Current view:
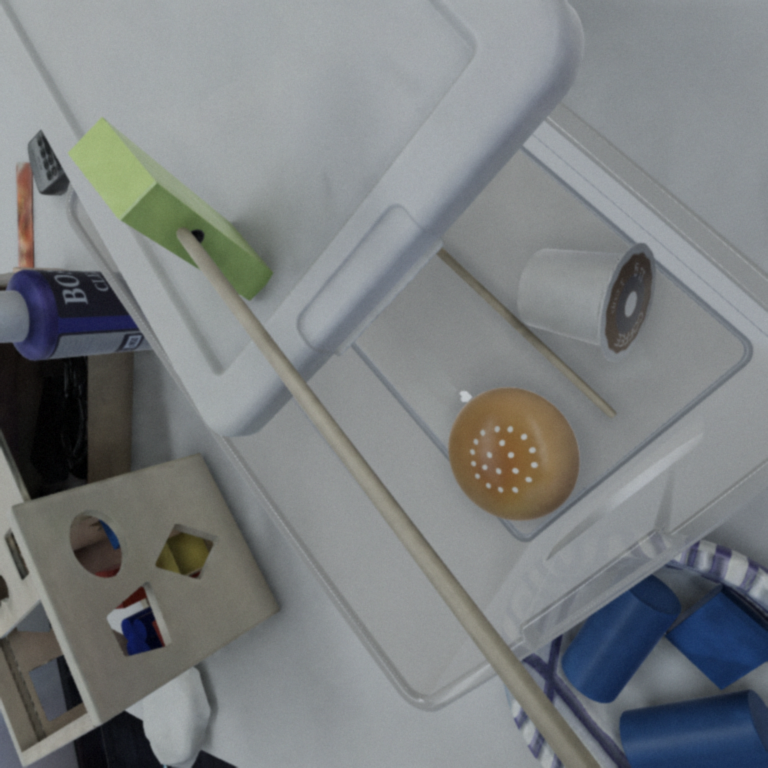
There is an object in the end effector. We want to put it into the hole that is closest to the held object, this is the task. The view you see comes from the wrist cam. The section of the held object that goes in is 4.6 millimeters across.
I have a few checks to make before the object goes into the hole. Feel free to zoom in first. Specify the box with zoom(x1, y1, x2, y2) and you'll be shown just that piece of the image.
zoom(130, 180, 240, 290)
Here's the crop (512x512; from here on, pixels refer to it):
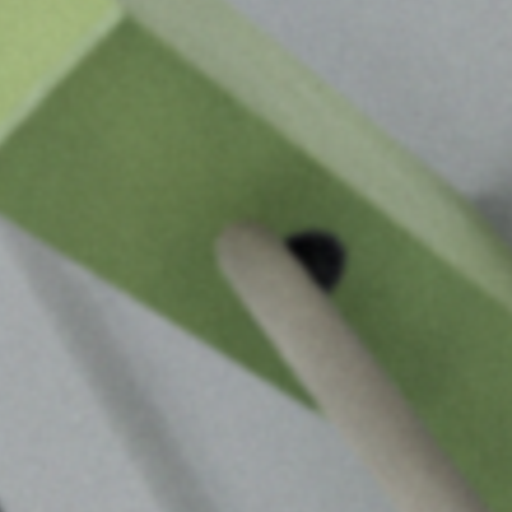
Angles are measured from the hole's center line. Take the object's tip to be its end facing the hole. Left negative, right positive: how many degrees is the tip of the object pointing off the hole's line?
1.9°
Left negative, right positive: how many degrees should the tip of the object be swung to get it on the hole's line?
-1.9°
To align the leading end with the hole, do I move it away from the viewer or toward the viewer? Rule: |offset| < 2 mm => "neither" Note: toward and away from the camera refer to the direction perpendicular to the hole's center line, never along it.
Away
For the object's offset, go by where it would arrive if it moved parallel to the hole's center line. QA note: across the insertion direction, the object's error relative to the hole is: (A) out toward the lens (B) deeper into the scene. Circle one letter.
A
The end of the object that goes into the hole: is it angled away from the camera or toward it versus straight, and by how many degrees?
Away from the camera, 1.9°
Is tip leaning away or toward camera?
away
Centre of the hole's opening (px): [299, 272]
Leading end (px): [239, 239]
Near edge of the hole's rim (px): [279, 247]
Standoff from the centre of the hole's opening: 1.5 mm
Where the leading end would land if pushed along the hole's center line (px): [227, 224]
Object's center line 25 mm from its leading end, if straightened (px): [441, 486]
